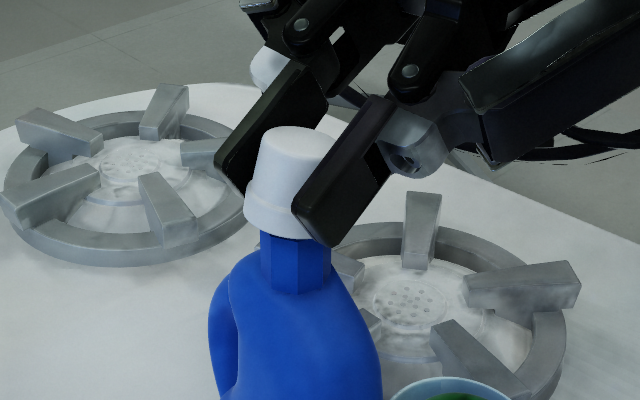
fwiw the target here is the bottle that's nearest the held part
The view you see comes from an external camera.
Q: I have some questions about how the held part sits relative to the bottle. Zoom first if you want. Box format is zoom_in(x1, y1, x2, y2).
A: zoom_in(200, 100, 380, 280)
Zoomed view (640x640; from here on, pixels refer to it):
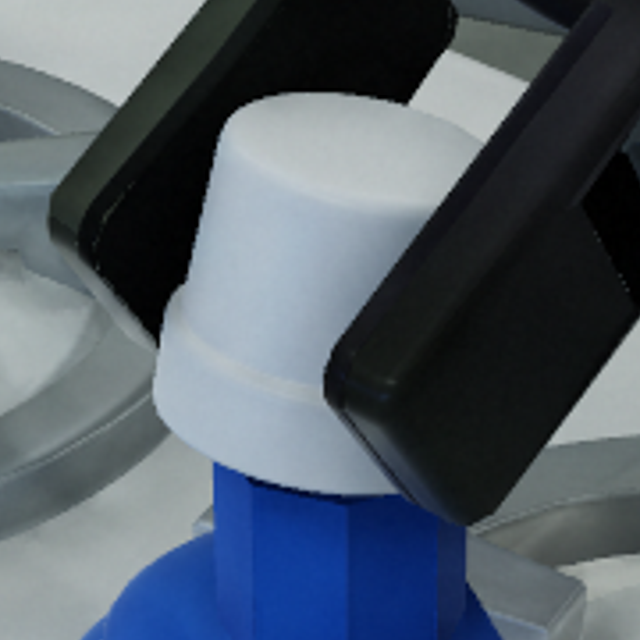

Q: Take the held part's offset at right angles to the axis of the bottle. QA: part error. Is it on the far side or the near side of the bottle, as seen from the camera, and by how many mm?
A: Near side, 4.3 mm

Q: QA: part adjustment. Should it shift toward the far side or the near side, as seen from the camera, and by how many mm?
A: Far side, 4.3 mm

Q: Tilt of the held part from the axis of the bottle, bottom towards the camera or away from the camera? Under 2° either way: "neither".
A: towards

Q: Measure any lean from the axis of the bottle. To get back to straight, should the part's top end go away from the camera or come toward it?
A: Toward

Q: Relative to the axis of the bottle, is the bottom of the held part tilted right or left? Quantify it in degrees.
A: 10° left

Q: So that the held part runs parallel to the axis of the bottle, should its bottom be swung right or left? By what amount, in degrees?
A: 10° right
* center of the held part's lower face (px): (315, 417)
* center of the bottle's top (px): (341, 427)
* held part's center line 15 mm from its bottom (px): (348, 240)
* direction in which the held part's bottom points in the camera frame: [-0.18, 0.89, 0.42]
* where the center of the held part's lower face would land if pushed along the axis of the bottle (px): (316, 460)
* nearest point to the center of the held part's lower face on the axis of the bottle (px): (341, 385)
